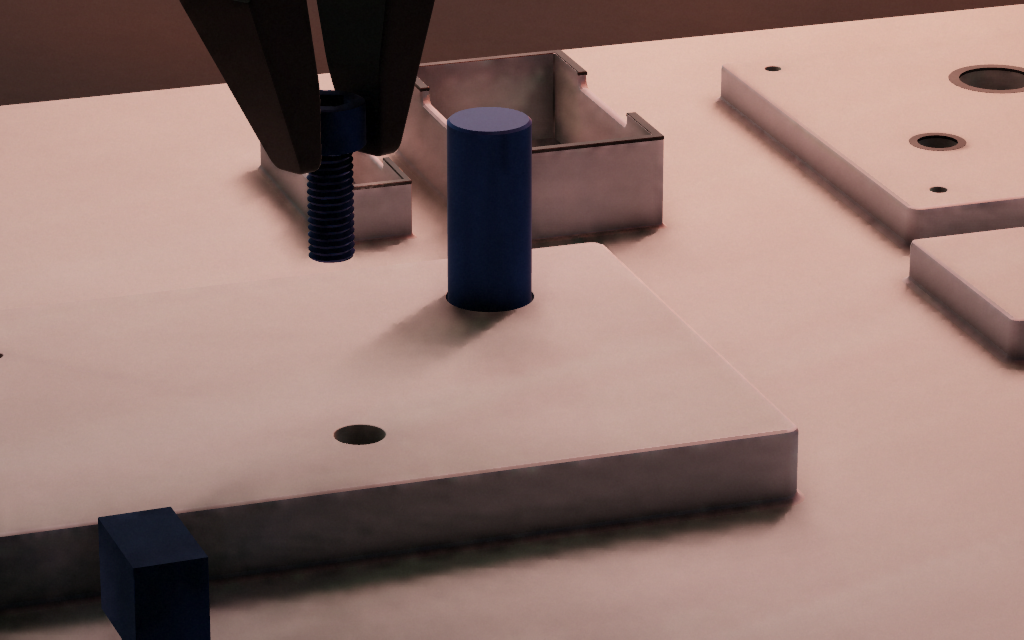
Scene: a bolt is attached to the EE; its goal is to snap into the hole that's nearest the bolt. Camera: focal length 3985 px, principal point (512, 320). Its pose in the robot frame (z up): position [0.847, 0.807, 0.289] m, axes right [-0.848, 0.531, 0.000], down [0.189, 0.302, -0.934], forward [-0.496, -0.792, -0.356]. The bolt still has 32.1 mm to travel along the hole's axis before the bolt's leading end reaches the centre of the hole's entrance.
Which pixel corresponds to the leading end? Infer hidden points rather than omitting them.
(331, 255)
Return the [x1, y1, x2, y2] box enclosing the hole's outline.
[334, 424, 385, 444]
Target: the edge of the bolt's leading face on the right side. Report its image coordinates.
(355, 255)
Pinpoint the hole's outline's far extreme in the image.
(359, 424)
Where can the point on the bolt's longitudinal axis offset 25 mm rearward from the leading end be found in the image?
(328, 119)
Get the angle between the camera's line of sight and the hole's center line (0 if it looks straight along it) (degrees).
67 degrees
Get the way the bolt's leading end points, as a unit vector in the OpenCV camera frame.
[0.00, 0.93, 0.36]
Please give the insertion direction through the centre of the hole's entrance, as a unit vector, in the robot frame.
[0.00, 0.00, -1.00]
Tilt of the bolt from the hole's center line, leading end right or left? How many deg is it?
0 degrees
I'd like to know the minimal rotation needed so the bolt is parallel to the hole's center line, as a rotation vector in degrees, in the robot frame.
[0, 0, 0]
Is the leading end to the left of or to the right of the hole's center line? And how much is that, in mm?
Left, 4 mm
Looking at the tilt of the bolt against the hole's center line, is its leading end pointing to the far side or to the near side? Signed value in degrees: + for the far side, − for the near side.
0
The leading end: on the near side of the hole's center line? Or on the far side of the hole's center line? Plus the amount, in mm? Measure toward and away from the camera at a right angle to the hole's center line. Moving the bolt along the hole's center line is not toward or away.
Far side, 4 mm
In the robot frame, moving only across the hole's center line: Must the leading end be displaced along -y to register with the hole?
No
